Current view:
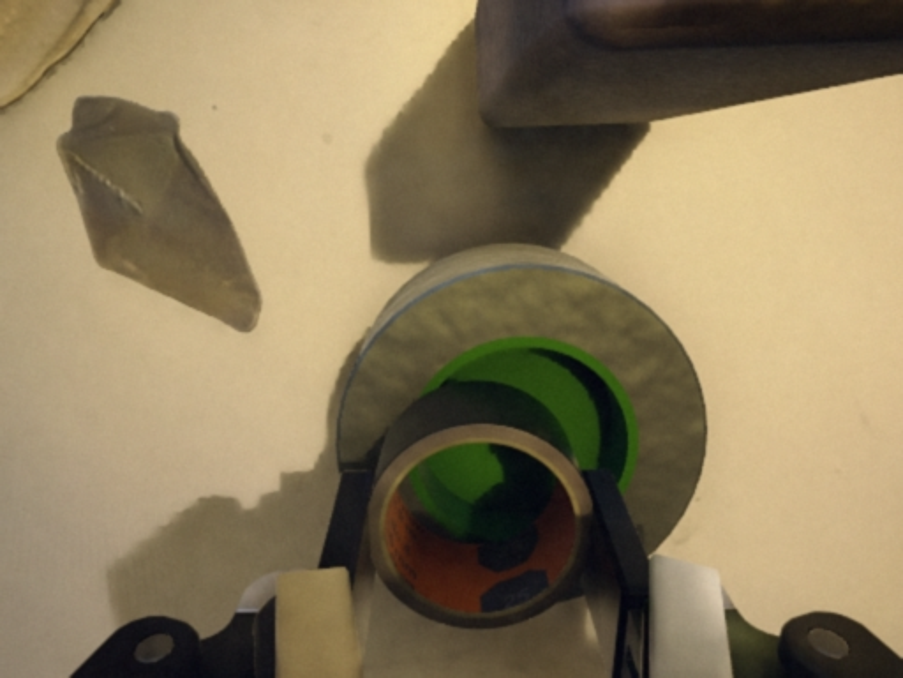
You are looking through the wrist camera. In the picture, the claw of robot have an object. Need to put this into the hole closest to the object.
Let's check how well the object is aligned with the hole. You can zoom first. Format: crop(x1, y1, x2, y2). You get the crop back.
crop(190, 198, 670, 678)
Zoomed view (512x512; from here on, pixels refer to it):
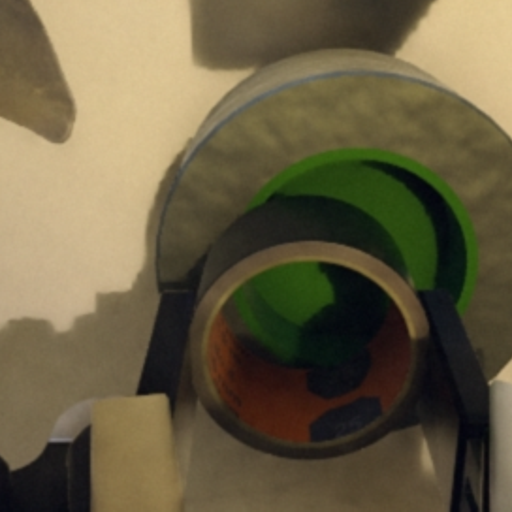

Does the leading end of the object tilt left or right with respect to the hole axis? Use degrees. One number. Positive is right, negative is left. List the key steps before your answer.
Leading end at (305, 292)
20 mm back along its center line: (308, 340)
If it were straight, that would be at (310, 340)
The difference has a component of 1.6 px left
At about 5.17 px/mm, that's 1.6 / 5.17 = 0.3 mm
Its back end leans asin(0.3 / 20) = 1° that way, so its leading end points right
Answer: 1

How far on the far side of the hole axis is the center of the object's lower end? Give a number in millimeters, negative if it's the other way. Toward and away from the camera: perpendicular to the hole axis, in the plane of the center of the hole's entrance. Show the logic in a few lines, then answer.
Leading end at (305, 292), hole at (353, 268)
Gap along the axis ≈ 3.1 mm
Pushed straight in, it lands at (304, 286)
Its miss has a component of 9.0 px to the far side
Scale that way ≈ 4.07 px/mm
Offset = 9.0 / 4.07 = 2.2 mm
Answer: 2.2

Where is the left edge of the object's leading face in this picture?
(203, 310)

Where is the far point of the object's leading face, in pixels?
(322, 382)

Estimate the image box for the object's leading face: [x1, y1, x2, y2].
[201, 194, 408, 383]

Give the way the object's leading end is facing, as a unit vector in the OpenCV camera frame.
[0.00, -0.26, 0.96]

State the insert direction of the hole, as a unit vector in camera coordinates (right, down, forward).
[-0.01, -0.26, 0.96]

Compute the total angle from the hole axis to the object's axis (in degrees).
1
